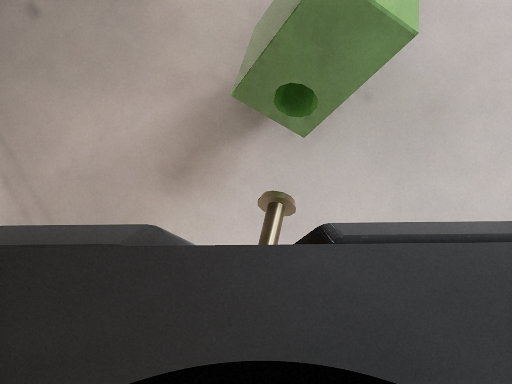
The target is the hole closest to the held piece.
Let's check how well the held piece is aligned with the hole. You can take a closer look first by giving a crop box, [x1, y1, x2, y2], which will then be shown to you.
[160, 50, 440, 330]
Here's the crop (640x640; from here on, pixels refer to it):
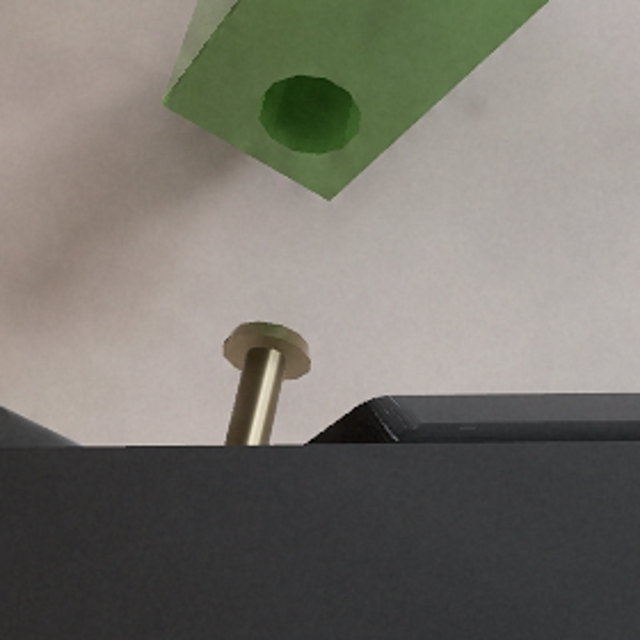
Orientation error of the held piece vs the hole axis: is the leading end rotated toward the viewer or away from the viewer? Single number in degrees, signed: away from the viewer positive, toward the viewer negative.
-5
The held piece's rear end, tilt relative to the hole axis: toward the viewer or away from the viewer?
Away
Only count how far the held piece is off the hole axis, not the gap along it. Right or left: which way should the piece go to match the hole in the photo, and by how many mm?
Left, 1.4 mm
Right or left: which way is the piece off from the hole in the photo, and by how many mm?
Right, 1.4 mm
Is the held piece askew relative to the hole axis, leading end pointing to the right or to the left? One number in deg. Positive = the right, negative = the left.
0
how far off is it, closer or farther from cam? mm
farther, 4.8 mm
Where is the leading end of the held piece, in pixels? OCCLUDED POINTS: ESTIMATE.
(271, 335)
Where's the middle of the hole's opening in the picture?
(309, 116)
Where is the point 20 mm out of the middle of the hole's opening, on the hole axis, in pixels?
(282, 231)
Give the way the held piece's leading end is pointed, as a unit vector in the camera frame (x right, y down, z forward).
[0.22, -0.84, 0.50]
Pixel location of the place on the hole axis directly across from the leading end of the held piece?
(264, 308)
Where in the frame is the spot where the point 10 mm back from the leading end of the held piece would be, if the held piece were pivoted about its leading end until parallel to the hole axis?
(255, 409)
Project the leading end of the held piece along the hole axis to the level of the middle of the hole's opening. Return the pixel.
(313, 144)
